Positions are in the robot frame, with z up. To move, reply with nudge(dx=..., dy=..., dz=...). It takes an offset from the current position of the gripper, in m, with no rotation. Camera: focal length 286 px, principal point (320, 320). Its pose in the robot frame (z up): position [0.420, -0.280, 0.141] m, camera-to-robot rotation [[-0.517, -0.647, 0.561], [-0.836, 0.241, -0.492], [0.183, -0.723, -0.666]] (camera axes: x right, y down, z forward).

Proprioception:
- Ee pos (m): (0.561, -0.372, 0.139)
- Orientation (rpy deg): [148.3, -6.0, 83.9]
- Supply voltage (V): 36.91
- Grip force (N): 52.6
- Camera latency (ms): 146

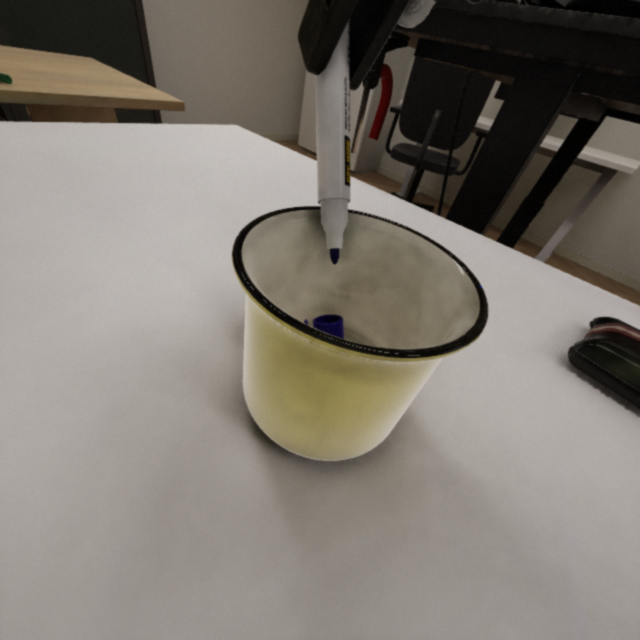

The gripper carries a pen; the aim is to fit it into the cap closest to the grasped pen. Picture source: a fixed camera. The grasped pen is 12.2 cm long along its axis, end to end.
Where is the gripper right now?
(0.561, -0.372, 0.139)
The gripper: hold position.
nudge(dx=0.000, dy=0.000, dz=0.000)
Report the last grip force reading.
52.6 N
